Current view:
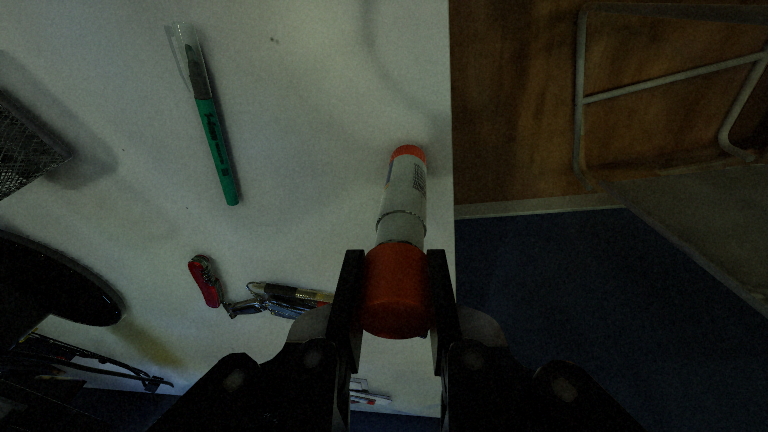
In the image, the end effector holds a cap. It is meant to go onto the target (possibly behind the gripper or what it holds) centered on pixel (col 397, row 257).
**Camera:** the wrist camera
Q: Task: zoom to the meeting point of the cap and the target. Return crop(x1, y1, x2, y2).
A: crop(290, 170, 460, 340)
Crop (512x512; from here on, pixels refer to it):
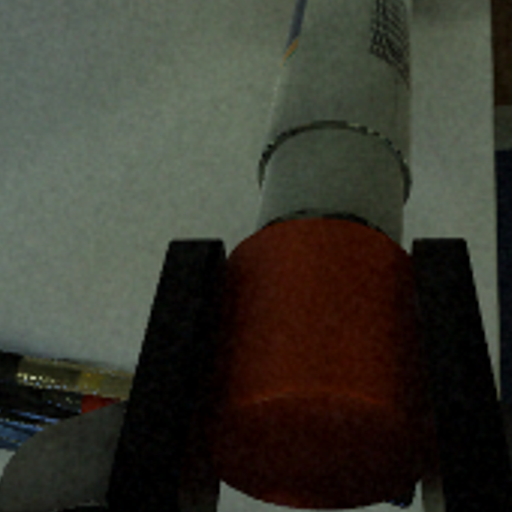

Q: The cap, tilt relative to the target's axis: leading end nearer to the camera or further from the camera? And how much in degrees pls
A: 1.3° nearer

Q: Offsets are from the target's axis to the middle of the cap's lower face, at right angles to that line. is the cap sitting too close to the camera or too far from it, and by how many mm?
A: too close to the camera, 9 mm

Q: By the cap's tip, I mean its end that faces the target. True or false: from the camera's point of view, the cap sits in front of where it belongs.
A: True

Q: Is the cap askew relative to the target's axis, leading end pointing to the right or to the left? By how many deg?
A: 3.7° left

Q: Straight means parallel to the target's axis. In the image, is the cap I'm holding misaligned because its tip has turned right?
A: No
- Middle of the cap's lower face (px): (320, 286)
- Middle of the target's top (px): (324, 264)
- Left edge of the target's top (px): (248, 255)
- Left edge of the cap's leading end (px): (221, 279)
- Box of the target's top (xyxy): [248, 208, 401, 313]
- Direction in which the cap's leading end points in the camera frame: [0.06, -0.65, 0.76]
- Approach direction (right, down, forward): [0.12, -0.62, 0.77]
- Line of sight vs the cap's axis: 50.7°
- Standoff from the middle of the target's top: 0.012 m
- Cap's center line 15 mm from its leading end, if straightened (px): (309, 378)
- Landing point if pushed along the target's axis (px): (327, 224)
